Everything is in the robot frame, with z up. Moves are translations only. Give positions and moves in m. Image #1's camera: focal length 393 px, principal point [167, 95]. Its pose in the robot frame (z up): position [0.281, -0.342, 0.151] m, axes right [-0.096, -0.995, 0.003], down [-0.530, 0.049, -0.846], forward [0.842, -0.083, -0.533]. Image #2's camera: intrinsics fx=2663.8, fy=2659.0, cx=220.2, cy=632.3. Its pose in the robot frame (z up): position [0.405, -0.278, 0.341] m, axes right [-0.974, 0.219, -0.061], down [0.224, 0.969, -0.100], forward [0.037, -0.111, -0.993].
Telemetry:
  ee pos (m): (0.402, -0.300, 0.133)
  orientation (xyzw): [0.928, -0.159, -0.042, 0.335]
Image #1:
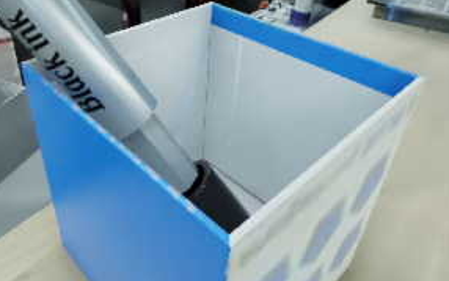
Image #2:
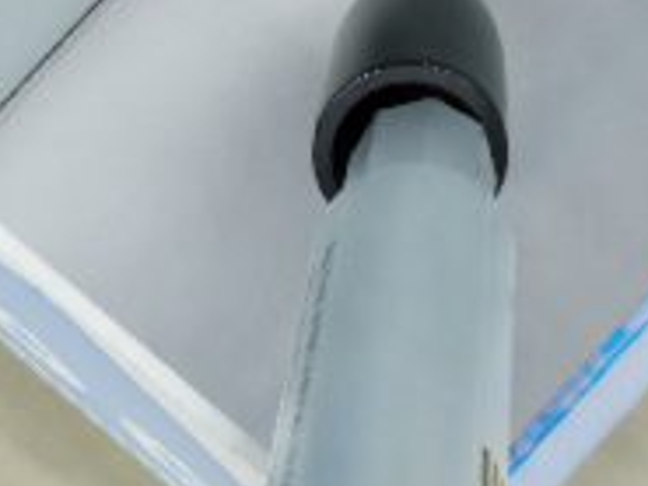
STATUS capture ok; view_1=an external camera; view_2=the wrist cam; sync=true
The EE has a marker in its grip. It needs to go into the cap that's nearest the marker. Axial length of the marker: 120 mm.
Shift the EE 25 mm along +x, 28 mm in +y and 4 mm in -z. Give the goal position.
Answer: (0.427, -0.272, 0.129)
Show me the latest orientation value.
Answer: [0.928, -0.159, -0.042, 0.335]
